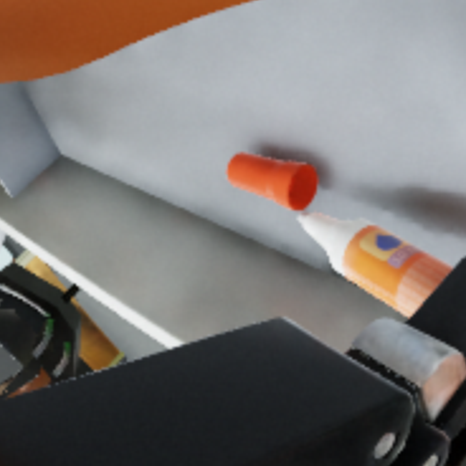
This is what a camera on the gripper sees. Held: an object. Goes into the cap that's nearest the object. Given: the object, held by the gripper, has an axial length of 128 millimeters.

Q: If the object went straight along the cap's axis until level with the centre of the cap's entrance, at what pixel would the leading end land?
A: (298, 215)
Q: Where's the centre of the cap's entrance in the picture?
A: (302, 187)
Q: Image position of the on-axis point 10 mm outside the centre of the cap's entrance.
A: (329, 195)
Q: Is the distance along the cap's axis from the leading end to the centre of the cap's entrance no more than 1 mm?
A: Yes
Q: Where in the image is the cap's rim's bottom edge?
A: (296, 208)
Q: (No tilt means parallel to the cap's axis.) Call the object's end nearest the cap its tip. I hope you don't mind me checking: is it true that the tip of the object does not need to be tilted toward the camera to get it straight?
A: No
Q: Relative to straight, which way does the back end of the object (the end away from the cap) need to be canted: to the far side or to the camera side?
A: Far side
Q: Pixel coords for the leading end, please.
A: (301, 215)
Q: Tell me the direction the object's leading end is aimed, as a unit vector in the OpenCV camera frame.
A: [-0.63, -0.42, 0.65]
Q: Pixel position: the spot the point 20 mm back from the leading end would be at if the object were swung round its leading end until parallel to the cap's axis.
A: (356, 234)
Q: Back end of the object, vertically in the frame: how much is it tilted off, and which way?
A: 8°, down
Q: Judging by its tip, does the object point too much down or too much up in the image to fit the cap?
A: up
